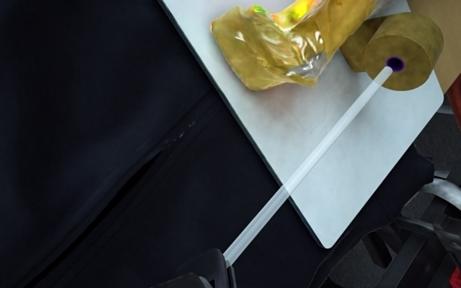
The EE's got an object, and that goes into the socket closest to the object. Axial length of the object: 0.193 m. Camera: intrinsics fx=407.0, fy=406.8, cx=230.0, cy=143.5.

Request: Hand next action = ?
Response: Swing the object's back end 6° right, pivoting on its leading end. Shift the object 1.9 mm right and 1.6 mm closer to the camera. Then slide it straight in.
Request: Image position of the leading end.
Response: [388, 70]
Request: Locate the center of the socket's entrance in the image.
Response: [395, 64]
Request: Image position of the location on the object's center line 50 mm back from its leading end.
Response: [348, 116]
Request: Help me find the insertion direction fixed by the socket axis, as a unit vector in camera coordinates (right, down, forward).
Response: [0.54, -0.67, 0.50]
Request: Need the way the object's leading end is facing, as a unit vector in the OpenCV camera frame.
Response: [0.63, -0.61, 0.47]
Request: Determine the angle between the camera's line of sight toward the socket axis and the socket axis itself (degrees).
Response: 39°
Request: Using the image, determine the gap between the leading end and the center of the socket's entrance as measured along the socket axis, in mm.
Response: 6.1 mm
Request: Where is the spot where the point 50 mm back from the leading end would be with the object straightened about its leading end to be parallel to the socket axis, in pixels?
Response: [357, 121]
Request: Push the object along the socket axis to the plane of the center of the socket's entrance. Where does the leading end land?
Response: [391, 64]
